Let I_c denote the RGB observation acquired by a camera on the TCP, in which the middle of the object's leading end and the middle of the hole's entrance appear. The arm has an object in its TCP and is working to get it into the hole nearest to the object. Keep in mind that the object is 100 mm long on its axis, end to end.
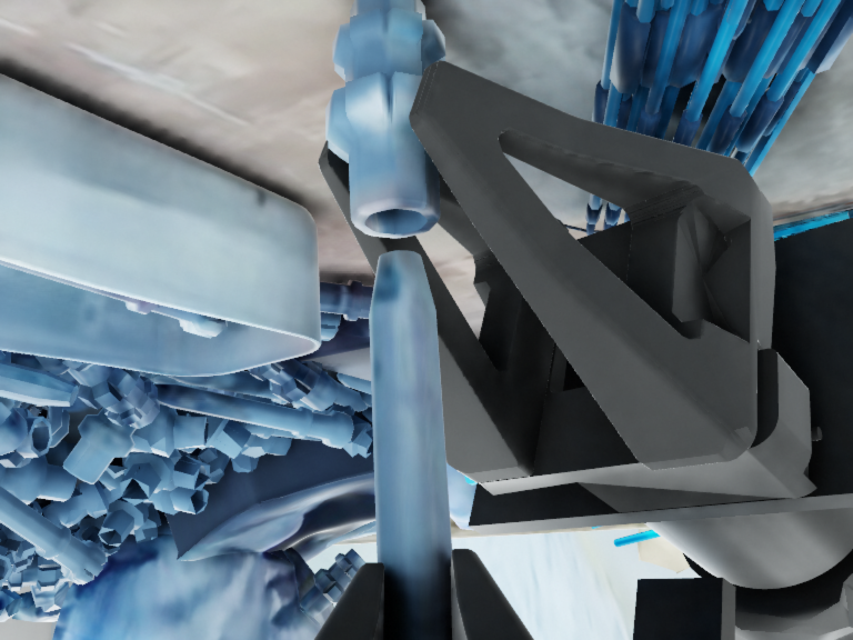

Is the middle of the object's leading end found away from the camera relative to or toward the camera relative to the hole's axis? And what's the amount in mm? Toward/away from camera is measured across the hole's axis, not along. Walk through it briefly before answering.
Leading end at (399, 258), hole at (396, 221)
Gap along the axis ≈ 9.3 mm
Pushed straight in, it lands at (396, 204)
Its miss has a component of 17.6 px toward the camera
Scale that way ≈ 2.51 px/mm
Offset = 17.6 / 2.51 = 7.0 mm
So: toward, 7.0 mm
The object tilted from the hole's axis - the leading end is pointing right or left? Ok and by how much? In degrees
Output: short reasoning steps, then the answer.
Leading end at (399, 258)
50 mm back along its center line: (417, 592)
If it were straight, that would be at (416, 593)
The difference has a component of 1.1 px right
At about 7.15 px/mm, that's 1.1 / 7.15 = 0.2 mm
Its rear end leans asin(0.2 / 50) = 0° that way
So: 0 degrees
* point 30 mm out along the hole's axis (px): (404, 396)
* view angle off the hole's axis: 66 degrees
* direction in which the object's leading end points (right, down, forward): [-0.06, -0.96, 0.28]
